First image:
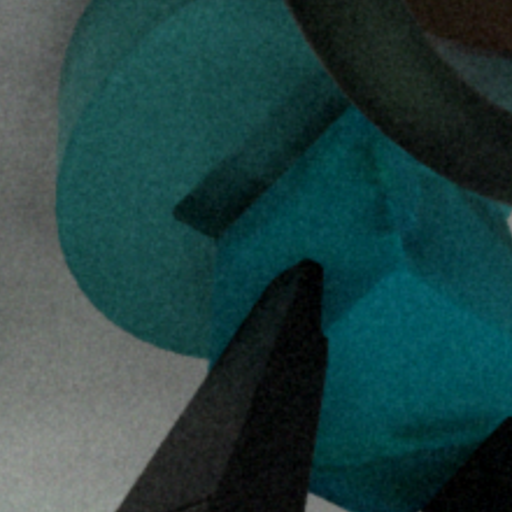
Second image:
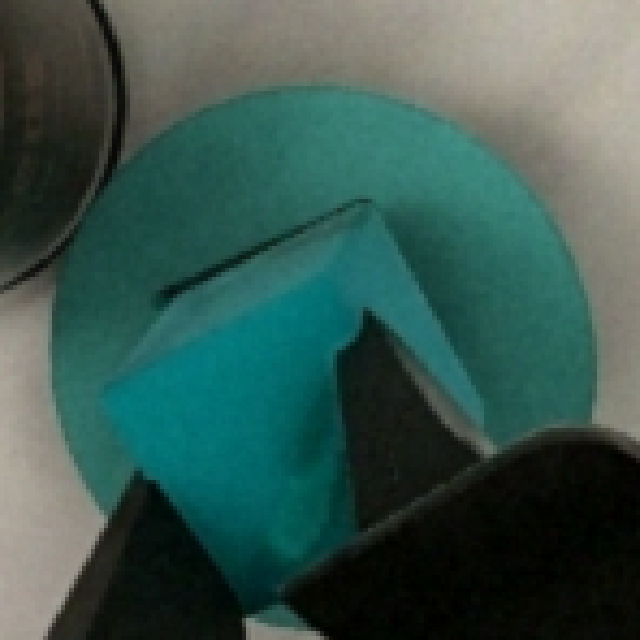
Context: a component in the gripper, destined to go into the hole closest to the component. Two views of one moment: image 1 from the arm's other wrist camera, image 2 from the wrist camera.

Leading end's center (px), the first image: (360, 220)
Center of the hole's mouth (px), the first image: (327, 183)
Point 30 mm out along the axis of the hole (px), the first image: (379, 304)
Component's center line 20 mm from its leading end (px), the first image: (379, 301)
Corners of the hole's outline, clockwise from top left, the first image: (162, 210), (339, 45), (470, 159), (317, 298)
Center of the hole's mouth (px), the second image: (310, 360)
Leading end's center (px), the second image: (325, 353)
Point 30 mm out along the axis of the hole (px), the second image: (289, 400)
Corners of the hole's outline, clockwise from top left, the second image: (149, 295), (369, 194), (481, 427), (253, 521)
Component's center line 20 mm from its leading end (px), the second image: (297, 397)
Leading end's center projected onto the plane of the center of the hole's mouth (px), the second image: (330, 343)
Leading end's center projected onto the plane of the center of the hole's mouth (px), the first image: (346, 189)
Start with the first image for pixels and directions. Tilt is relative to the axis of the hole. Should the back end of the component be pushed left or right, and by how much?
Right, 8°
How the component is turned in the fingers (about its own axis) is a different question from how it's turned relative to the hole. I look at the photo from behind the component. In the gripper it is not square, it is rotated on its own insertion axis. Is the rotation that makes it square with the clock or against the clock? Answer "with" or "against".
against
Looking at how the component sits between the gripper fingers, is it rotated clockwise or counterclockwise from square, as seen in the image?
Clockwise
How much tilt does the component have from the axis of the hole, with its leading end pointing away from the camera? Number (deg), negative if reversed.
7
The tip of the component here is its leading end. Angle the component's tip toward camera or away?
toward
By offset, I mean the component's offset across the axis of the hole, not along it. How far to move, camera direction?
4 mm toward the camera.
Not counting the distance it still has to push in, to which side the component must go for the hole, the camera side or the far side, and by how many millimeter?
To the camera side, 4 mm.
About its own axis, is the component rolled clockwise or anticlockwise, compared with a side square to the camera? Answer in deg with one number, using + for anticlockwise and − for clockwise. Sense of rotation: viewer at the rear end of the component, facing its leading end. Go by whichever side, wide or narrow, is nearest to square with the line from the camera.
34
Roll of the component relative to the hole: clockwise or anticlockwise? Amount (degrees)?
3 degrees anticlockwise
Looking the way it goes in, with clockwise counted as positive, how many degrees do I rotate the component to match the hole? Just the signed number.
+3
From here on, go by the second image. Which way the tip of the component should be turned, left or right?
It should be turned to the left.
